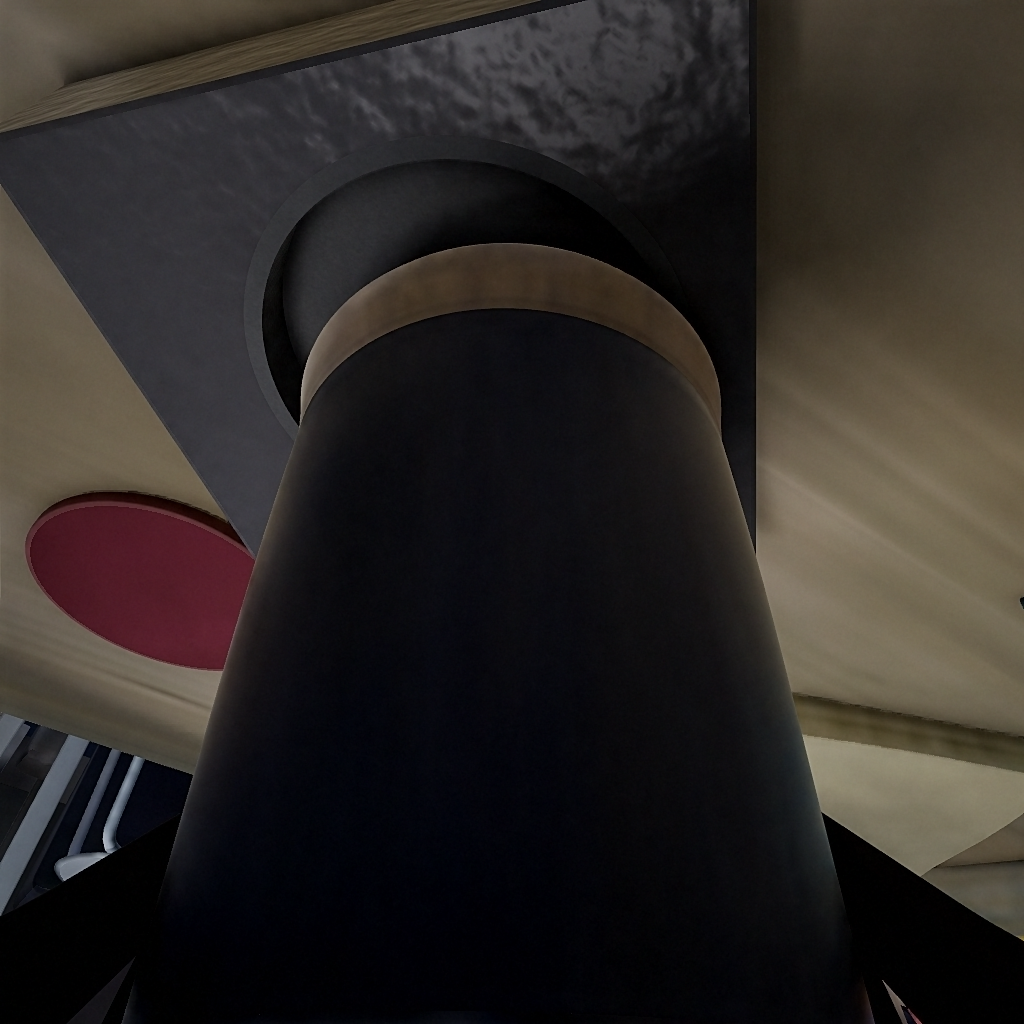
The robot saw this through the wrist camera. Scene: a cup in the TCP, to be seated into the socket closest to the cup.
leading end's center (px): (511, 426)
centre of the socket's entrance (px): (467, 376)
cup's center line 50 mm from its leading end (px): (506, 643)
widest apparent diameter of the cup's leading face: 403 px
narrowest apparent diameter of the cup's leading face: 309 px
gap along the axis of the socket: 6.6 mm
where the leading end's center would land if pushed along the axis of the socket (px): (514, 406)
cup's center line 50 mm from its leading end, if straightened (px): (479, 628)

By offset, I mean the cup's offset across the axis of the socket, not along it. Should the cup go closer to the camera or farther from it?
Closer

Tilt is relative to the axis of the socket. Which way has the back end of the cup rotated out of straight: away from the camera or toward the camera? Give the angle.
Away from the camera, 3°

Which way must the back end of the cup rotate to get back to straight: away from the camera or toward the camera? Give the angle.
Toward the camera, 3°

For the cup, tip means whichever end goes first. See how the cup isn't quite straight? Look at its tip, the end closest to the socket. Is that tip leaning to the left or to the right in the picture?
Left

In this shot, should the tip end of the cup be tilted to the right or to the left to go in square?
It should be tilted to the right.

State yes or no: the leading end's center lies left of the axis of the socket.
no
